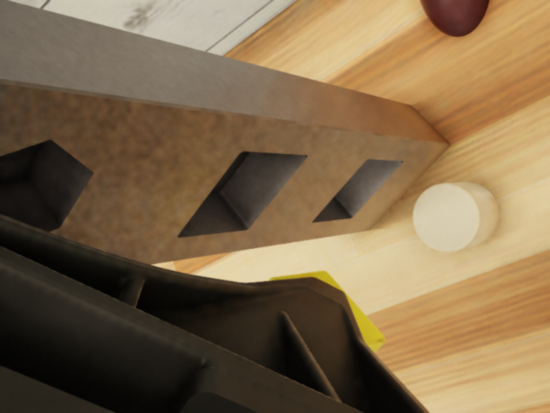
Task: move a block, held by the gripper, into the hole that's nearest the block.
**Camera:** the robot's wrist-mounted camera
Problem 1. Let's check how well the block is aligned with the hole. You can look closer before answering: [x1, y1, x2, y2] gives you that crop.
[40, 90, 360, 410]
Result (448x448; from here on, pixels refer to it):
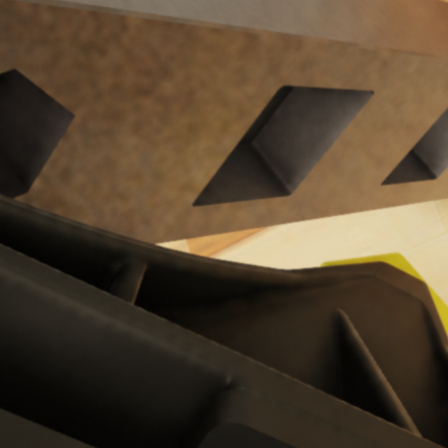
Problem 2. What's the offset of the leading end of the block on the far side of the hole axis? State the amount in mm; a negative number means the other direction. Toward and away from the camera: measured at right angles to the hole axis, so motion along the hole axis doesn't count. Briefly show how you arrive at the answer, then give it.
Leading end at (326,300), hole at (286,146)
Gap along the axis ≈ 29.2 mm
Pushed straight in, it lands at (252,202)
Its miss has a component of 23.0 px to the far side
Scale that way ≈ 1.79 px/mm
Offset = 23.0 / 1.79 = 12.8 mm
Final answer: +12.8
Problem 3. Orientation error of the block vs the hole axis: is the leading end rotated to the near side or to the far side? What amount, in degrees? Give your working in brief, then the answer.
Leading end at (326,300)
10 mm back along its center line: (352,335)
If it were straight, that would be at (353,336)
The difference has a component of 1.4 px to the near side
At about 1.0 px/mm, that's 1.4 / 1.0 = 1.4 mm
Its rear end leans asin(1.4 / 10) = 8° that way, so its leading end points to the far side
Final answer: 8 degrees to the far side
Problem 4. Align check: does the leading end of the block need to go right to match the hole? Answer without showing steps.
Yes
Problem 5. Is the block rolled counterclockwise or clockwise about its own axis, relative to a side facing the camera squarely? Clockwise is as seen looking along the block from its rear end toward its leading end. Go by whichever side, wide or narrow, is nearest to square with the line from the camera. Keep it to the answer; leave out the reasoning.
Counterclockwise
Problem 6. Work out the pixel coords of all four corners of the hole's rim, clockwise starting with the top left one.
(281,85), (376,91), (290,195), (189,207)
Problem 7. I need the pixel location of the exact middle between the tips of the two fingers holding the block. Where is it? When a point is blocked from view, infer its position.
(358,328)
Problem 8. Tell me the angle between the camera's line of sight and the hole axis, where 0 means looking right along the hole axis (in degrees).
66
